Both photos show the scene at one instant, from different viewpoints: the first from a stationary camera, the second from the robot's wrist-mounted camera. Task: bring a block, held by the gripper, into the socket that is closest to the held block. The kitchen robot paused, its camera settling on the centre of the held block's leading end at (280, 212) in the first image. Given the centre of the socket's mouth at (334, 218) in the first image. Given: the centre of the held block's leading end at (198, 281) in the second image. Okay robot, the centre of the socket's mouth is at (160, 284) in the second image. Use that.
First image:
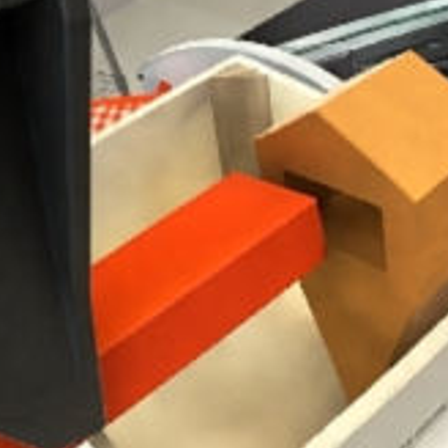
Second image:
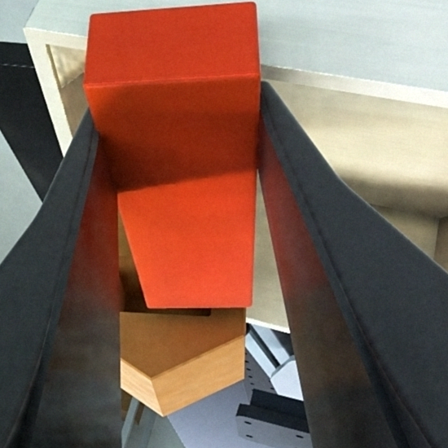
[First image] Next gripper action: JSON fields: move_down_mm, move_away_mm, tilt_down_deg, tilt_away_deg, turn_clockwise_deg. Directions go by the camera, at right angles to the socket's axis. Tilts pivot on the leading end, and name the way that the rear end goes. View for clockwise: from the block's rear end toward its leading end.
{"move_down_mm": 8.6, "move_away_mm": -7.4, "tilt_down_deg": 1, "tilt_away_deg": 1, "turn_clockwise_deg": 4}

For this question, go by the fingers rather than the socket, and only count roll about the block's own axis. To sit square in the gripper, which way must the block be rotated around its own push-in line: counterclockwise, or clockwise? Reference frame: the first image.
It must be rotated counterclockwise, by 5 degrees.

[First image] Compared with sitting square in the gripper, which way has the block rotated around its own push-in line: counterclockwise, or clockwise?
It has rotated clockwise, by 5 degrees.
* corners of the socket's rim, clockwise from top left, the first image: (282, 168), (381, 207), (387, 273), (294, 228)
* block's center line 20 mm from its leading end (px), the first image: (216, 257)
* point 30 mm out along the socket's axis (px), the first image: (238, 293)
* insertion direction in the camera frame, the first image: [0.79, -0.58, 0.20]
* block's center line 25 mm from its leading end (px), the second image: (193, 237)
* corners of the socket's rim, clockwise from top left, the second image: (112, 255), (214, 259), (210, 316), (104, 311)
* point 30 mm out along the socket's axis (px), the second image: (148, 231)
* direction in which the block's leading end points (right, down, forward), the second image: [0.15, 0.48, 0.86]
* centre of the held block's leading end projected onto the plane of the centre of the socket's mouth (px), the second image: (200, 290)
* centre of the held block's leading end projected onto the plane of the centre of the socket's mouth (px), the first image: (298, 199)

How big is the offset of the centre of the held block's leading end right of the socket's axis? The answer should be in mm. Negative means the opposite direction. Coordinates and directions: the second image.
10.7

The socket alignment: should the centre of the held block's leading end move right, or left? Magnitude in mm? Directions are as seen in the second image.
10.7 mm left

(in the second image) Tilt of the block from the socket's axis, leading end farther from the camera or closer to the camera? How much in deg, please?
1° farther
